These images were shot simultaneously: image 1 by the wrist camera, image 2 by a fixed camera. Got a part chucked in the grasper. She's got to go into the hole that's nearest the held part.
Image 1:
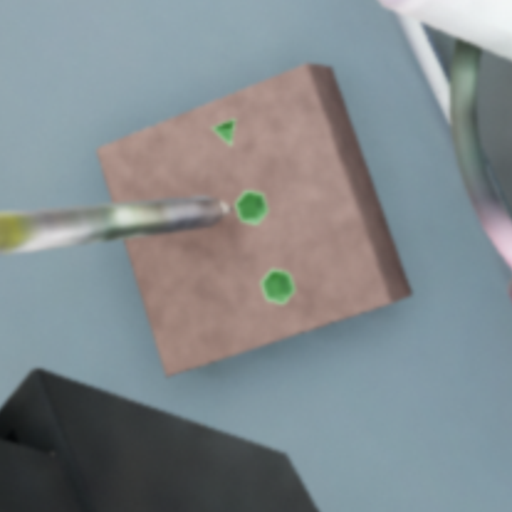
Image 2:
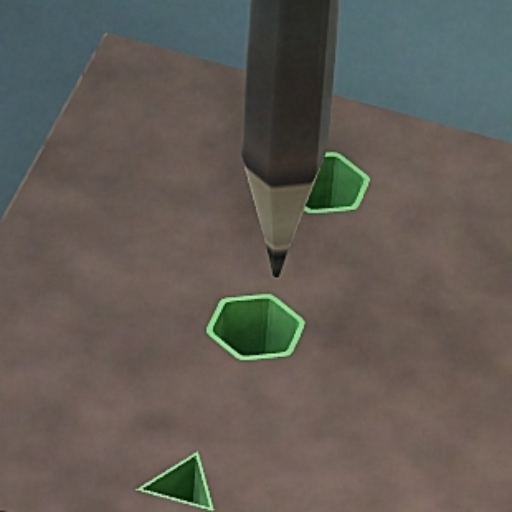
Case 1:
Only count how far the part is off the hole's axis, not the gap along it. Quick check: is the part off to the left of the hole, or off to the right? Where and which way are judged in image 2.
It's off to the right.
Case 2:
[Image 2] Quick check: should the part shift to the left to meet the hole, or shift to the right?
It should shift to the left.
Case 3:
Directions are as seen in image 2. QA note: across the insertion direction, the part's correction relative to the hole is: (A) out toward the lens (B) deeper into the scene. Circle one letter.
B
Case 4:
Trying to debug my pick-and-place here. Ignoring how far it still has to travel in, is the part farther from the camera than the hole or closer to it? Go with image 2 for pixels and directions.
Closer
